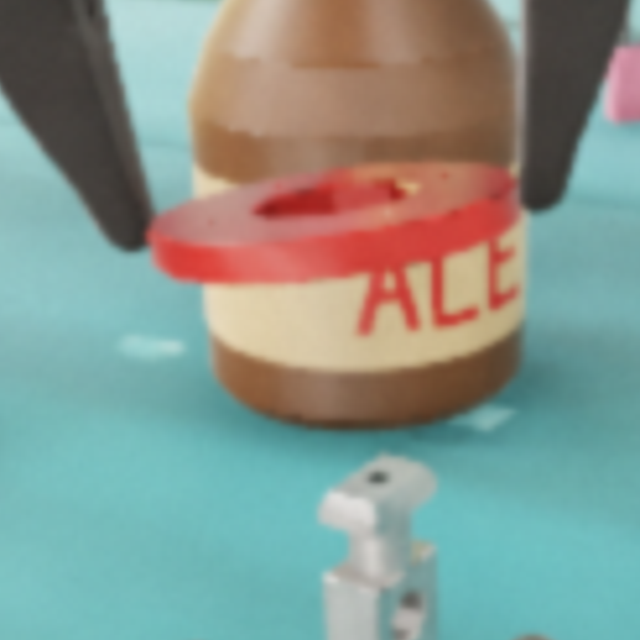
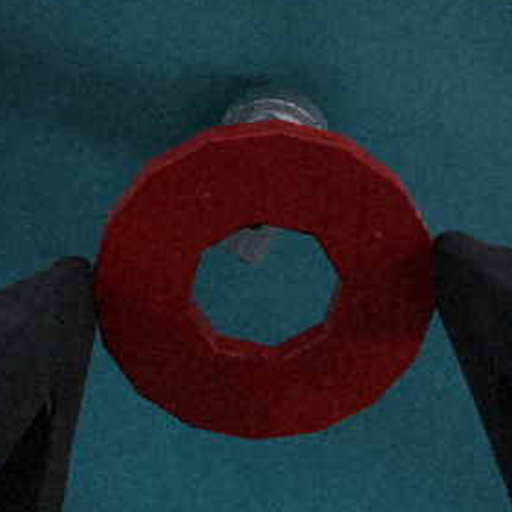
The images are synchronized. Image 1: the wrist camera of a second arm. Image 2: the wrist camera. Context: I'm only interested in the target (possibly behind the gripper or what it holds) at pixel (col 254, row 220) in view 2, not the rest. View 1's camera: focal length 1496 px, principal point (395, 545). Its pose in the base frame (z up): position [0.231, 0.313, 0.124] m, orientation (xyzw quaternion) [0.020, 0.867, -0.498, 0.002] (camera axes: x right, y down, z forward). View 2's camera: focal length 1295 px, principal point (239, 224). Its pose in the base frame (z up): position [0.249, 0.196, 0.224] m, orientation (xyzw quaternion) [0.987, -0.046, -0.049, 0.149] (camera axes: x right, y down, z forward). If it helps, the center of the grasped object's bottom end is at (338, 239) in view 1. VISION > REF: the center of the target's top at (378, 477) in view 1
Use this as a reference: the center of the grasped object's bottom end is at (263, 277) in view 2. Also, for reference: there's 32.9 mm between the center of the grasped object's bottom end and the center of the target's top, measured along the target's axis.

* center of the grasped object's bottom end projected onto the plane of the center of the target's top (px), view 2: (277, 205)
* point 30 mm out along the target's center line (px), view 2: (237, 287)
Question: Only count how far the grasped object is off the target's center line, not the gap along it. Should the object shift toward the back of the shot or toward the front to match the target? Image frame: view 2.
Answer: Toward the back
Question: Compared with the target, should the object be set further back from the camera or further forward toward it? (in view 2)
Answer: Further back
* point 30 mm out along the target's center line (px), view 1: (370, 255)
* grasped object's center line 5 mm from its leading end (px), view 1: (332, 196)
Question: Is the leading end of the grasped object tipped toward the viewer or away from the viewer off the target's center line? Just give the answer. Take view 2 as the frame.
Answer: toward
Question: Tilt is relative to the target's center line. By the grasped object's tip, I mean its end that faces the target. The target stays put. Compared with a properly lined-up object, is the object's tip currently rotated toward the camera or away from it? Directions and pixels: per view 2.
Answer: The tip is rotated 5° toward the camera.
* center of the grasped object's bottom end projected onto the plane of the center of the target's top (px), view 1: (349, 486)
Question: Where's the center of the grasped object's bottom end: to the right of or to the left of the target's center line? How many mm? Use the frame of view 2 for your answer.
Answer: right, 3 mm
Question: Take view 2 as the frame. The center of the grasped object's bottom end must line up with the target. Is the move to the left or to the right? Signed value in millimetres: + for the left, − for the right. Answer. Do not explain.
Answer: 3
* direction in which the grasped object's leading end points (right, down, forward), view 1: [0.12, 0.91, 0.39]
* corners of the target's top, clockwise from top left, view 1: (323, 490), (383, 451), (430, 465), (372, 506)
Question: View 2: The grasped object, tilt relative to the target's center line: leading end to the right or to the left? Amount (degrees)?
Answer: left, 7°
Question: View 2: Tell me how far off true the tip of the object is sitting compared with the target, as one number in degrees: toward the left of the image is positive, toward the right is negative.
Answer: 7°
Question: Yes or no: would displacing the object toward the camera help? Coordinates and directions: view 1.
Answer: No
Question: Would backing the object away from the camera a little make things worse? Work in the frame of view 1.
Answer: No
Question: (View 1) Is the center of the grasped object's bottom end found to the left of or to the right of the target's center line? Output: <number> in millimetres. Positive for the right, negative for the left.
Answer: -4
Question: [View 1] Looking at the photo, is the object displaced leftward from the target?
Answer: Yes
